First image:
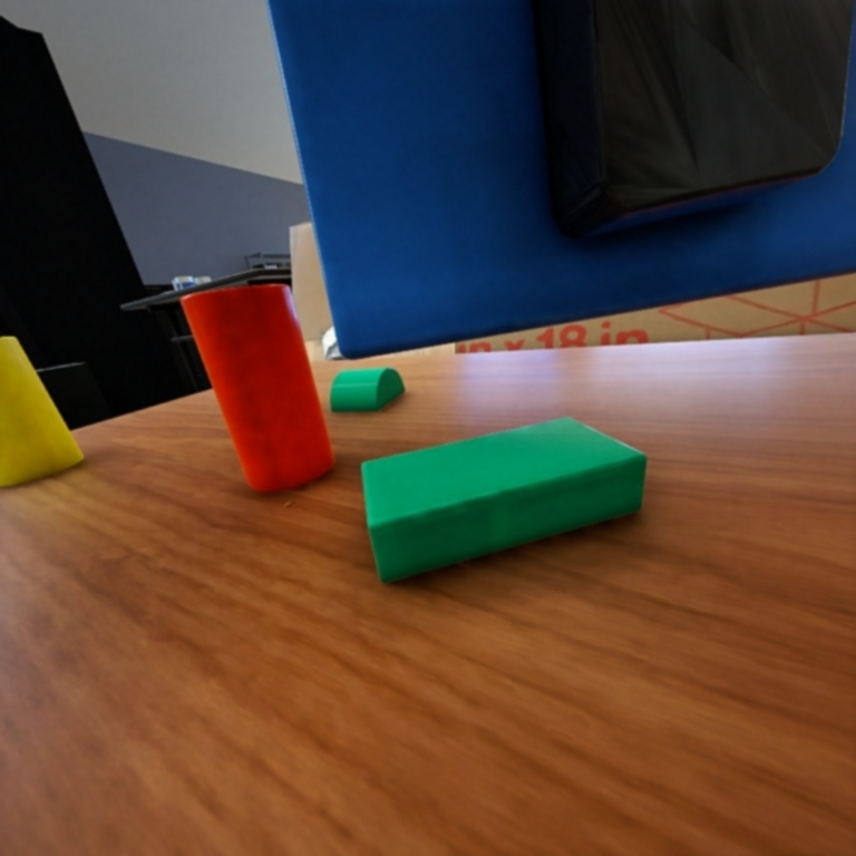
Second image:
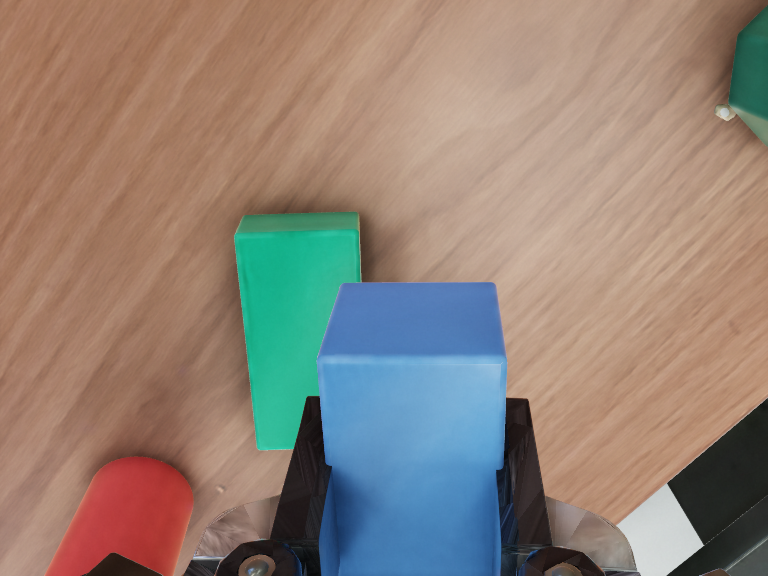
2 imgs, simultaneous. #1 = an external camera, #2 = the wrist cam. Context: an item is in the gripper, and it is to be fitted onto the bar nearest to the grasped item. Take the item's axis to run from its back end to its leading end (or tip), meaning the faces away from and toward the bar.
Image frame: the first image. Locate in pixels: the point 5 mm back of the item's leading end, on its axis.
(562, 280)

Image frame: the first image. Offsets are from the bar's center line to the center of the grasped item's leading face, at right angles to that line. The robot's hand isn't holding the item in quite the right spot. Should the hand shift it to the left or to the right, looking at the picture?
It should shift it to the left.

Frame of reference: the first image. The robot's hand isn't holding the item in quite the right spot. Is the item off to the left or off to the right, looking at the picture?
It's off to the right.

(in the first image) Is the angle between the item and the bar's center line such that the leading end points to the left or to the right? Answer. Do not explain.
Right

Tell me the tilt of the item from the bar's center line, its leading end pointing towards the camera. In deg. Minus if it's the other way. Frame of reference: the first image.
6

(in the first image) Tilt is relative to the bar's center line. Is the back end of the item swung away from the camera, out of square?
Yes

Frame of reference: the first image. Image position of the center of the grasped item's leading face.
(564, 320)

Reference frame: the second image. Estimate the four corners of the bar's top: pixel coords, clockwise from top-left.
(230, 233), (359, 229), (367, 448), (256, 452)

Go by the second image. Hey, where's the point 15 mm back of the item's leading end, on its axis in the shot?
(417, 460)

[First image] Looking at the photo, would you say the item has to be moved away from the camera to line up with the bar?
Yes

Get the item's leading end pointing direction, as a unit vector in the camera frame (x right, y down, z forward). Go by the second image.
[0.07, -0.42, 0.90]

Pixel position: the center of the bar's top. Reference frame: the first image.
(490, 458)

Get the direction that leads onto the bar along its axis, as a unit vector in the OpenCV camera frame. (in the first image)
[0.13, 0.92, 0.36]

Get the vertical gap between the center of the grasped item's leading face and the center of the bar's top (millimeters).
31.9

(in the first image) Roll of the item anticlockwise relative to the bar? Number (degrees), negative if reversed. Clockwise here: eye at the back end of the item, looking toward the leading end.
1

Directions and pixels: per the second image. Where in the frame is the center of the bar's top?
(304, 349)

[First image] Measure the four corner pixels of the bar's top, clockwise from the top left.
(359, 461), (568, 415), (651, 454), (366, 527)

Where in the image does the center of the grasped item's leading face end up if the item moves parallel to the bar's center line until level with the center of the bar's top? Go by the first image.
(563, 518)

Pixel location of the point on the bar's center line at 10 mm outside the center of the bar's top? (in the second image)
(301, 370)

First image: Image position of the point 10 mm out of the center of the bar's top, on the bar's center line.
(487, 418)

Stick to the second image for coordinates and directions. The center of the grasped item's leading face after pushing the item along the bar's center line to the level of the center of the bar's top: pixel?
(410, 338)

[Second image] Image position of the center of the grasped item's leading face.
(420, 414)
